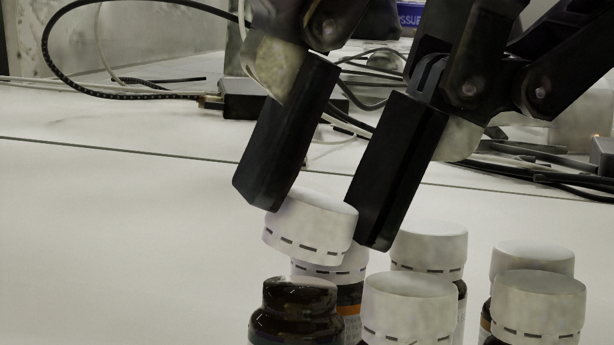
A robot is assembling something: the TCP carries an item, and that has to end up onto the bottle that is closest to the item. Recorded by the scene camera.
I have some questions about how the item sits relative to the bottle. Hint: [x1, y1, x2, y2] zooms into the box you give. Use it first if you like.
[190, 160, 370, 340]
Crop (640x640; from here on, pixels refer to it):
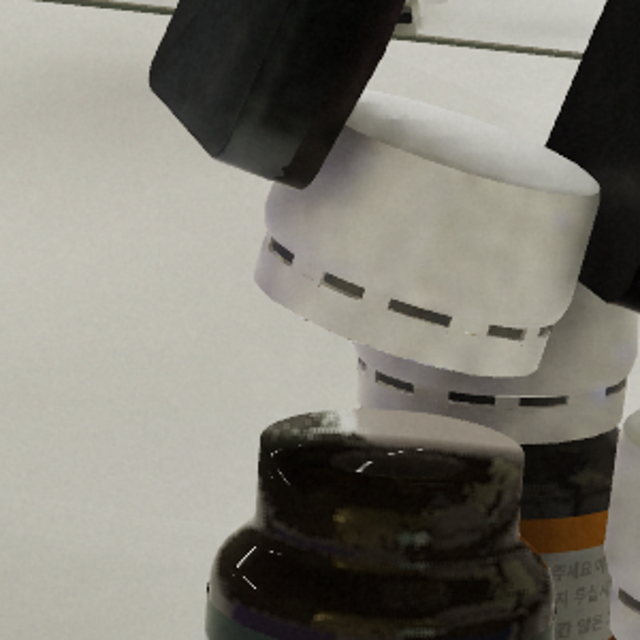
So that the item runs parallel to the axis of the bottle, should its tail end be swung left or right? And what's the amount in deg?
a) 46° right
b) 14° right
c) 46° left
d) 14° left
d
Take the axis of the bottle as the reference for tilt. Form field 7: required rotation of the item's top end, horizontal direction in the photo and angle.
Left, 14°
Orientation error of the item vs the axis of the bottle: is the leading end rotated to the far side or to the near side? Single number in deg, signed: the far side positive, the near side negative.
-1
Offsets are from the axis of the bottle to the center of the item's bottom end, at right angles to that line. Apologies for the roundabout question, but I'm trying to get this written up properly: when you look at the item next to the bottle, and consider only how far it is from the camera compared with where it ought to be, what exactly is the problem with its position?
It's too far from the camera
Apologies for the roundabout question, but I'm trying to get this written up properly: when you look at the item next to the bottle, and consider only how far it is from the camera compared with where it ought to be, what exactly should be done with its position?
Move it closer to the camera
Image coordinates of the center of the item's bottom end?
(395, 320)
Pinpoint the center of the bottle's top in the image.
(392, 445)
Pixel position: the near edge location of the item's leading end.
(393, 356)
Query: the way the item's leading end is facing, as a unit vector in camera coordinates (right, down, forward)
[-0.31, 0.94, 0.15]
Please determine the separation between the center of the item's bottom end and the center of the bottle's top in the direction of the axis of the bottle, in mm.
8.3
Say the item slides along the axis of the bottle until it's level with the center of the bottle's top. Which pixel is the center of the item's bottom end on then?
(387, 436)
